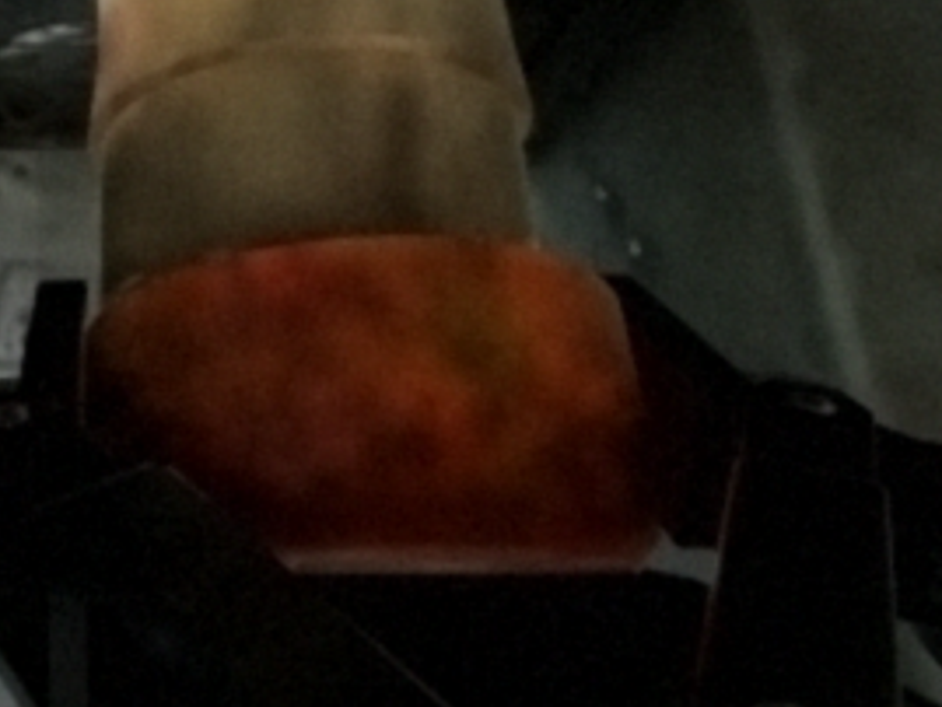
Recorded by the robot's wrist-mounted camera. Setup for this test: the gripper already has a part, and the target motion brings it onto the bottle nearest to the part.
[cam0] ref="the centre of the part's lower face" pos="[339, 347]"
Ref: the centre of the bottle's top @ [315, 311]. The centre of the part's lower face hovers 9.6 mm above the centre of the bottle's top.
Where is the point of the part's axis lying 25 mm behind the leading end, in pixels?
[359, 524]
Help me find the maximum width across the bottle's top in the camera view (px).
443 px
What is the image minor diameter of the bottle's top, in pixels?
124 px
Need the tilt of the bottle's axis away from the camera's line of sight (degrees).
73.9°
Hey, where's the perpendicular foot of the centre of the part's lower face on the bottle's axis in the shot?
[319, 370]
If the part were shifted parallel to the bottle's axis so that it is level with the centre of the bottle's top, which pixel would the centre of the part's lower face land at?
[334, 283]
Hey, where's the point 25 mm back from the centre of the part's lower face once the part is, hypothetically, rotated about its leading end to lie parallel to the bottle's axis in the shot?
[354, 527]
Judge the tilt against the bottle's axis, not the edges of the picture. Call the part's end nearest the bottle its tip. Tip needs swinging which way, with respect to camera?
Toward the camera.
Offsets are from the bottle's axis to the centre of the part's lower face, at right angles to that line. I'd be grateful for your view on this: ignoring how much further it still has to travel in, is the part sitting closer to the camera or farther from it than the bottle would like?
closer
